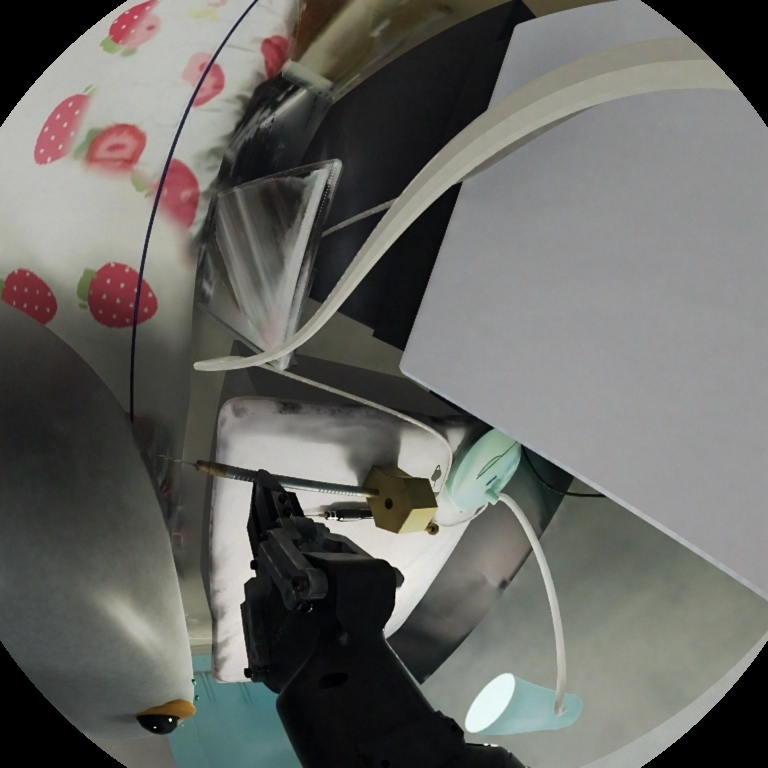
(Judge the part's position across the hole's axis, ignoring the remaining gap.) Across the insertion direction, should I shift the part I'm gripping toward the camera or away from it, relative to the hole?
I should shift it toward the camera.
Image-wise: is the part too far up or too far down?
Too far up
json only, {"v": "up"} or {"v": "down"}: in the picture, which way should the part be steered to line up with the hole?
{"v": "down"}
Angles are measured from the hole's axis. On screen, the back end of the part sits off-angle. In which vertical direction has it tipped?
Up
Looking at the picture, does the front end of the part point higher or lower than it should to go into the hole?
lower
